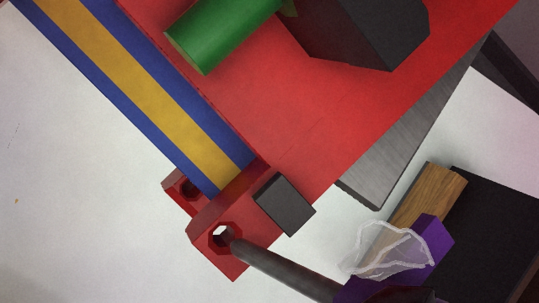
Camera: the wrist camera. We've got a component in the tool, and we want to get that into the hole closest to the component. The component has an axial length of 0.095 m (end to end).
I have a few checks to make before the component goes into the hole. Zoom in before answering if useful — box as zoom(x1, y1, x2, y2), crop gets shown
zoom(190, 180, 300, 290)
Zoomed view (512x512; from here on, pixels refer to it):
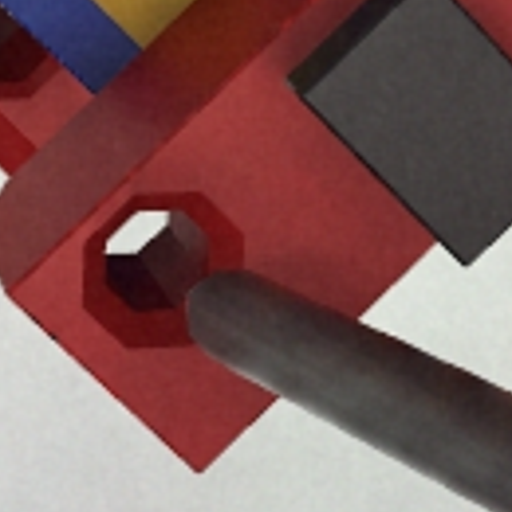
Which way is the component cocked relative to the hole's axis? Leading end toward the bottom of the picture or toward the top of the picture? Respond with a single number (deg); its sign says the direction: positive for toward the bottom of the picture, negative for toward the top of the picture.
7
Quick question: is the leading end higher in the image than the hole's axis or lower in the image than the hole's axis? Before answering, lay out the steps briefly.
Leading end at [200, 298], hole at [163, 270]
Gap along the axis ≈ 1.8 mm
Pushed straight in, it lands at [193, 289]
Its miss has a component of 22.0 px toward the bottom of the picture
Scale that way ≈ 13.5 px/mm
Offset = 22.0 / 13.5 = 1.6 mm
Answer: Lower
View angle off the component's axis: 27°
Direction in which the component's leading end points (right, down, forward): [-0.46, -0.07, 0.88]
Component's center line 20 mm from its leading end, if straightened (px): [279, 411]
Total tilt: 12°
